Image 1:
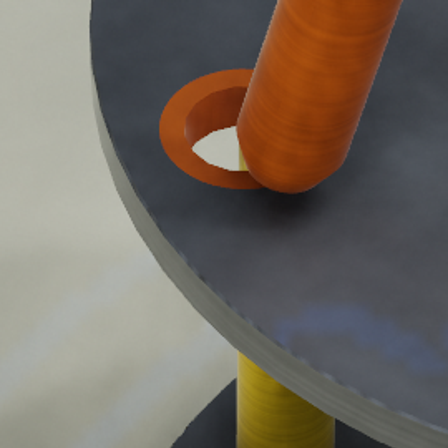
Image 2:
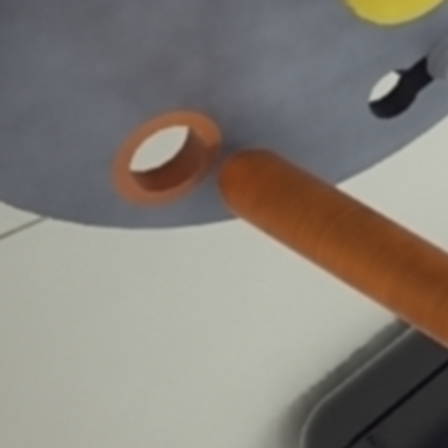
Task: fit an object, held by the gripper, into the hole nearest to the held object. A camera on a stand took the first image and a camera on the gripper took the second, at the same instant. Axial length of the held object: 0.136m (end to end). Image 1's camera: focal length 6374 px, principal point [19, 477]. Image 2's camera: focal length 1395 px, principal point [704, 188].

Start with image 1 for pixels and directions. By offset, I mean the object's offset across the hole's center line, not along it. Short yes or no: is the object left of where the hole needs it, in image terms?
No

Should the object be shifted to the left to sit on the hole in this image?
Yes

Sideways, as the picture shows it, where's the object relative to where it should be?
Too far right

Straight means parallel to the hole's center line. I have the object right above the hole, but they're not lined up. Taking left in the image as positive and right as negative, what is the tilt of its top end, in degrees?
-13°

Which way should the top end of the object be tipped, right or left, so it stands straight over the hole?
It should be tipped left.

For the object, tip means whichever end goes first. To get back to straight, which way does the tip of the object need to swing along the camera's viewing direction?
Toward the camera

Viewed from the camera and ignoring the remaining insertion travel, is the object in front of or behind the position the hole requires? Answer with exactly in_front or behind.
in_front

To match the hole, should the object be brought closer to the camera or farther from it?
Farther

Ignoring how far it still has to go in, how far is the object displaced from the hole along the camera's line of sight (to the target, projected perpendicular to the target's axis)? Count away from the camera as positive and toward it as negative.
-9.4 mm
